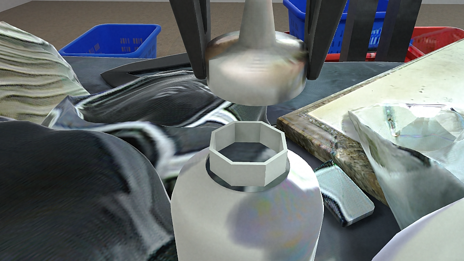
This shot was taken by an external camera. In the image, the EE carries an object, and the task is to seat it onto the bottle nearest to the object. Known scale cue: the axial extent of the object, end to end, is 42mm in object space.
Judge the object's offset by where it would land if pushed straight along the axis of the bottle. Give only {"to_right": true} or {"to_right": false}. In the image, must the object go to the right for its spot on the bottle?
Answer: {"to_right": false}
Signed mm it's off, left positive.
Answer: -2.4 mm
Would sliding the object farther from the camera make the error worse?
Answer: Yes
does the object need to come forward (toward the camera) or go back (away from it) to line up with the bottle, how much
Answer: forward, 9.9 mm
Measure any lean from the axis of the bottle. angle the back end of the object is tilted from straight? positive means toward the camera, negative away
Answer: +5°
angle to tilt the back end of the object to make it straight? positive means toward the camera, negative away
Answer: -5°
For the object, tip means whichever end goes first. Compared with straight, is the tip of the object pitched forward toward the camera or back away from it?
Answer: The tip is pitched back away from the camera.
